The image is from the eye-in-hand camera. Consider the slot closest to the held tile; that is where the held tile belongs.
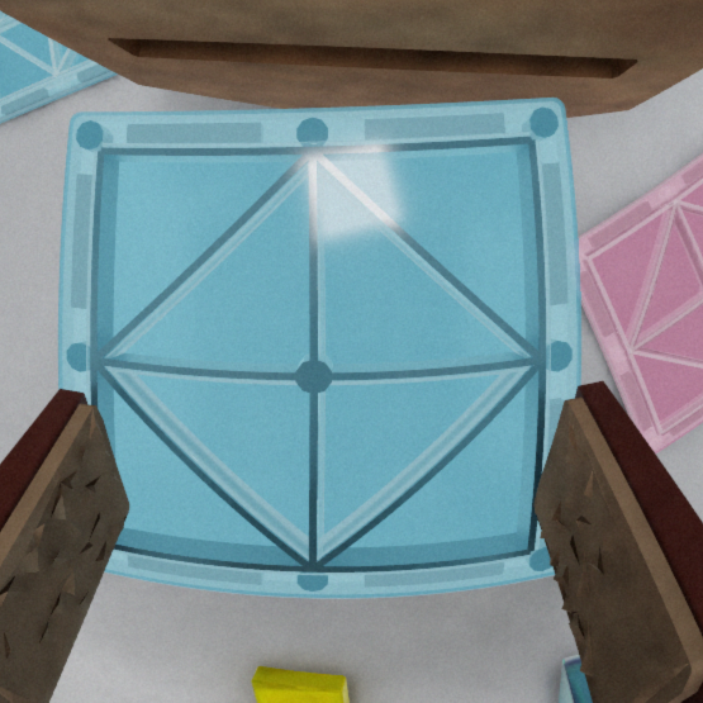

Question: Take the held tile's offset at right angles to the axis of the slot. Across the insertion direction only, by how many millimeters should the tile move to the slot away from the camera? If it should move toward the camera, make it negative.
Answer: -1.9 mm
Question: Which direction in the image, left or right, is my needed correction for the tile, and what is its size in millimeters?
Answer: Right, 6.7 mm
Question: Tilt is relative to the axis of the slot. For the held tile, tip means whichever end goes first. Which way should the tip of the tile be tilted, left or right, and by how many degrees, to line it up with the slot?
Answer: Right, 6.5 degrees
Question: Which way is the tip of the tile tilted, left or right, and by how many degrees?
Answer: Left, 6.5 degrees
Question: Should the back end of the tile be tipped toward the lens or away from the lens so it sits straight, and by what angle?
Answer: Away from the lens, 4.6°
